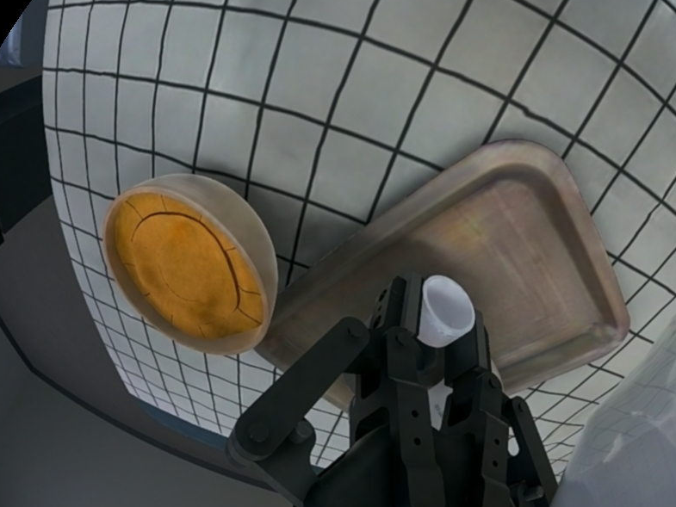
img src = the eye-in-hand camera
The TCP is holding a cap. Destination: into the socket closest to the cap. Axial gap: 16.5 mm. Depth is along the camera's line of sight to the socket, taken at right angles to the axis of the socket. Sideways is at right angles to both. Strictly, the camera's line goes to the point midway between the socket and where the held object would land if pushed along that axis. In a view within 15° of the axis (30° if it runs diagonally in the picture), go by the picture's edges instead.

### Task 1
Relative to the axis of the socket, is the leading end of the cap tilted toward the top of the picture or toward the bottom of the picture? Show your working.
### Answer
Leading end at (428, 319)
10 mm back along its center line: (441, 310)
If it were straight, that would be at (441, 308)
The difference has a component of 1.5 px toward the bottom of the picture
At about 2.13 px/mm, that's 1.5 / 2.13 = 0.7 mm
Its tail end leans asin(0.7 / 10) = 4° that way, so its leading end points toward the top of the picture
So: Up
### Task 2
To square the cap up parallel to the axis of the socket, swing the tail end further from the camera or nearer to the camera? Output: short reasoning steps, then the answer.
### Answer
If it were straight, the cap would be seen about 54° from end-on
It's seen about 48° from end-on
Its tail end leans 54 - 48 = 6° nearer to the camera, so its leading end points further from the camera
So: Further
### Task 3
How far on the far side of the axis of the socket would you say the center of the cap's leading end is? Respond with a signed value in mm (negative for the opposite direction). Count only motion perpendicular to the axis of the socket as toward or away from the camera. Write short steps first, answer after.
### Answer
Leading end at (428, 319), socket at (411, 343)
Gap along the axis ≈ 16.5 mm
Pushed straight in, it lands at (409, 337)
Its miss has a component of 2.6 px further from the camera
Scale that way ≈ 1.25 px/mm
Offset = 2.6 / 1.25 = 2.1 mm
So: 2.1
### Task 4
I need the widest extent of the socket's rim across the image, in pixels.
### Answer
61 px
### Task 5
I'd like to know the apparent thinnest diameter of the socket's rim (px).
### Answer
40 px
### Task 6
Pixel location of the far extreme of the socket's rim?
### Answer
(425, 330)
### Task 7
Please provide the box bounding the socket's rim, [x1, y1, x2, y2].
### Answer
[385, 317, 435, 370]
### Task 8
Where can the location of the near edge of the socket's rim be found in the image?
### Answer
(395, 357)
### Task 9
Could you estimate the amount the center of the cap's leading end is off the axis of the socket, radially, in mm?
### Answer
3.5 mm
